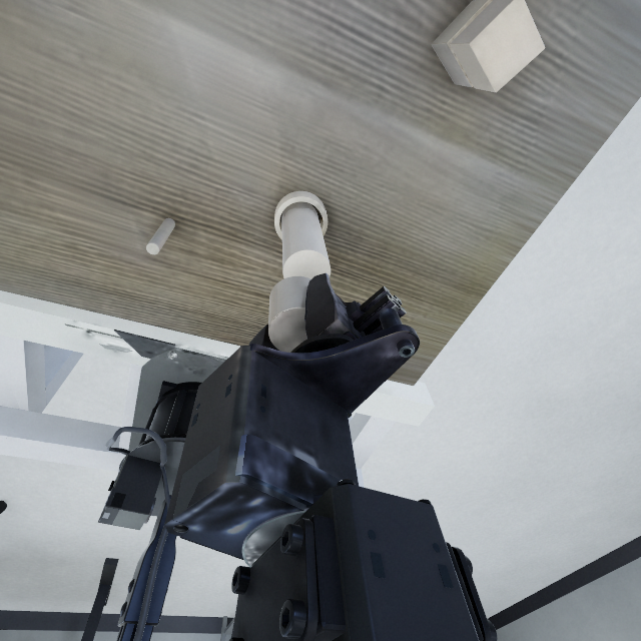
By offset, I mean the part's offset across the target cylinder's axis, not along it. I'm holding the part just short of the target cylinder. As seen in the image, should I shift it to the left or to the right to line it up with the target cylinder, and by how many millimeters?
To the right, 6.8 mm
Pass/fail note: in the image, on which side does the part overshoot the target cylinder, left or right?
Left
